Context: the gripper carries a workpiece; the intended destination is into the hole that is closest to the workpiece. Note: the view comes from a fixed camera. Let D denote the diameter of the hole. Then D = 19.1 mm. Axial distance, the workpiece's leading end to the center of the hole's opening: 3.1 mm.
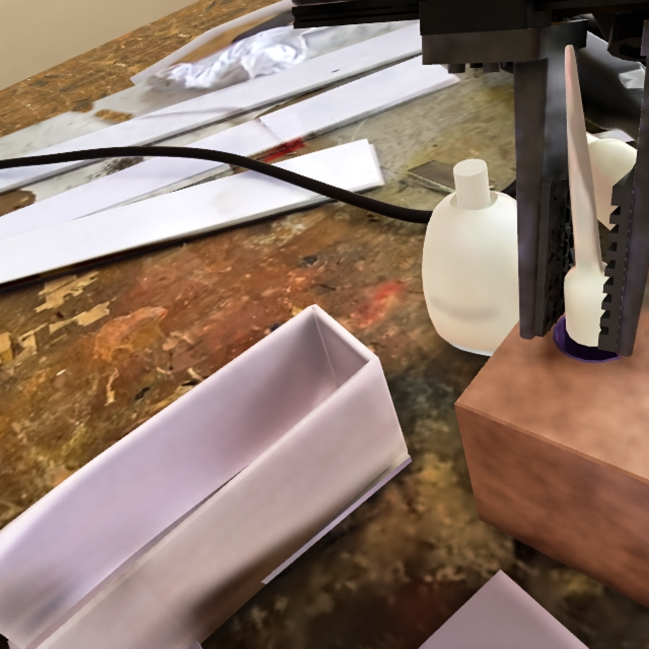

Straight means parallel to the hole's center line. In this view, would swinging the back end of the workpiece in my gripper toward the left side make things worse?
Yes
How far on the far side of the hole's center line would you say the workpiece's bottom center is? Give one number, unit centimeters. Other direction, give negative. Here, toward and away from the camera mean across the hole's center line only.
0.0
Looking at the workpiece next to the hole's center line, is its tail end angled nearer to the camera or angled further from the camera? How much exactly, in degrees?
Nearer, 5 degrees
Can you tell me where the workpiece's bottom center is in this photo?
(595, 325)
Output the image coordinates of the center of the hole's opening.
(594, 333)
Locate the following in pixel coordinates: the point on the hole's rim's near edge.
(595, 360)
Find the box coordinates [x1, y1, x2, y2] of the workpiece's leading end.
[566, 305, 624, 346]
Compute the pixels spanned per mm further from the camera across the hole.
2.7
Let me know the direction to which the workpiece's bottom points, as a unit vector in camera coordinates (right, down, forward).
[0.33, 0.65, 0.68]
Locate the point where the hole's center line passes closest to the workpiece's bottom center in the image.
(594, 325)
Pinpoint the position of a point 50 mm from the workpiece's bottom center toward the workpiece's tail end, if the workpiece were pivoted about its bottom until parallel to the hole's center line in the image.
(593, 157)
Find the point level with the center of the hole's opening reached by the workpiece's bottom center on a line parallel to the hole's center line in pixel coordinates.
(595, 333)
